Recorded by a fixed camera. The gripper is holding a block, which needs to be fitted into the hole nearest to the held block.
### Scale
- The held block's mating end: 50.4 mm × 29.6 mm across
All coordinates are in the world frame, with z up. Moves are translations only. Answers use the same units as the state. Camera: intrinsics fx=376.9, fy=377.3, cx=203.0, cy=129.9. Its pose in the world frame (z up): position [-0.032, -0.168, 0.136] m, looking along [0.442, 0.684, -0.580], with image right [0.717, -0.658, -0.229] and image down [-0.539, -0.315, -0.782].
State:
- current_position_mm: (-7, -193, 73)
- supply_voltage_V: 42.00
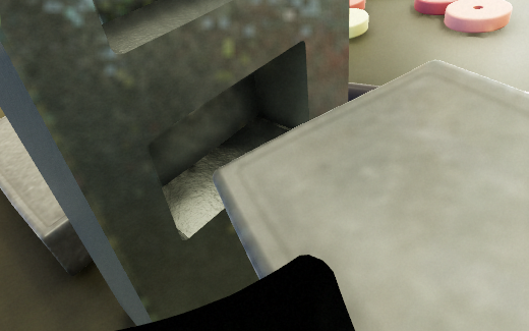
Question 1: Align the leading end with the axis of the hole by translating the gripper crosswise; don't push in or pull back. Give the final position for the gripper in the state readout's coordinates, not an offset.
(-10, -193, 72)
